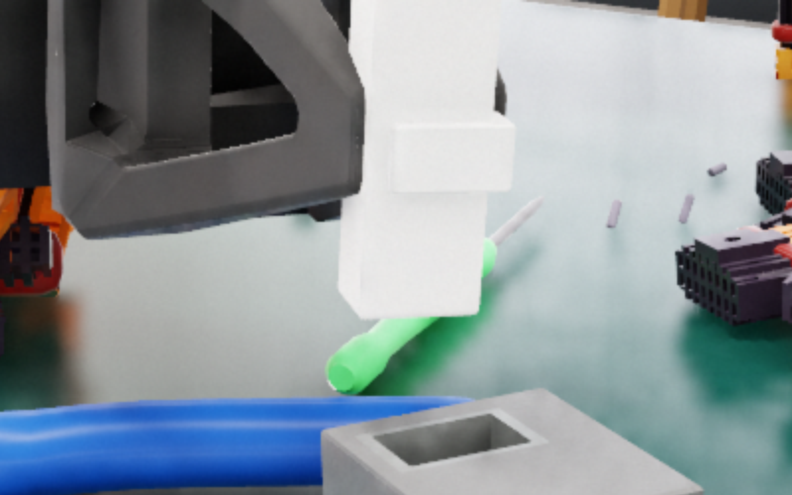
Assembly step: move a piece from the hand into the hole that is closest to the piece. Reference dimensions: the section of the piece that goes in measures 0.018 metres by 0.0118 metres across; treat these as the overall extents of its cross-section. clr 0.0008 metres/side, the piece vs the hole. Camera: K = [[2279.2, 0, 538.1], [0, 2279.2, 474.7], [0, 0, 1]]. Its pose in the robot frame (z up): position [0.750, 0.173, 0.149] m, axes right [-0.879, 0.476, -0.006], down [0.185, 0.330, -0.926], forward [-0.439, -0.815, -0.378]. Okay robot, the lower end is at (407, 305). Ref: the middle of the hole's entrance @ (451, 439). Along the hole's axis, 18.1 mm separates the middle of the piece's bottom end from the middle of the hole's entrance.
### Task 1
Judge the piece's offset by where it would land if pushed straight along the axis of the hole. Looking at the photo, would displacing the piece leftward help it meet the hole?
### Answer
No
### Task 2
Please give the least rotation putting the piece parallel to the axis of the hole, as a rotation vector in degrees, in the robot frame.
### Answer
[3, 4, 0]
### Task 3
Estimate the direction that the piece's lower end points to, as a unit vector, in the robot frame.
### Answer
[0.07, -0.06, -1.00]
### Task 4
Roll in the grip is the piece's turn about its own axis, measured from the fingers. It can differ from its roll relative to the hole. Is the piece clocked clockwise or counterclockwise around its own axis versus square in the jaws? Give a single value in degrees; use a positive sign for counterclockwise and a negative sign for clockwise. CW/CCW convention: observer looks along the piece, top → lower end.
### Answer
-8
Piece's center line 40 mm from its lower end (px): (424, 32)
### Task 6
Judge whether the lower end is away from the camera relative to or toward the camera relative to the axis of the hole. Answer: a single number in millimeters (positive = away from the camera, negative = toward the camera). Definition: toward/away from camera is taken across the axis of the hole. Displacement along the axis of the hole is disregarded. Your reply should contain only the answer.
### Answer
7.3
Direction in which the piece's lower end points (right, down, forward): [-0.08, 0.92, 0.40]
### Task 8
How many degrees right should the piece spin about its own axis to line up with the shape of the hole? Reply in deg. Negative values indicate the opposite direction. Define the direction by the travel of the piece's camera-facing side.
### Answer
9
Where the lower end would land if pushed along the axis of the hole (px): (411, 422)
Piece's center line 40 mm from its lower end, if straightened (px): (399, 30)
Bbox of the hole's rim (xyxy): [371, 413, 532, 466]
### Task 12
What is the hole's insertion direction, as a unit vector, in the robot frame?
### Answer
[0.00, 0.00, -1.00]
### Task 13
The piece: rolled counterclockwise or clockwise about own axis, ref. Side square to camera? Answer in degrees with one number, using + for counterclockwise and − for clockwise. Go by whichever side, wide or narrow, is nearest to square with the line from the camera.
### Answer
18
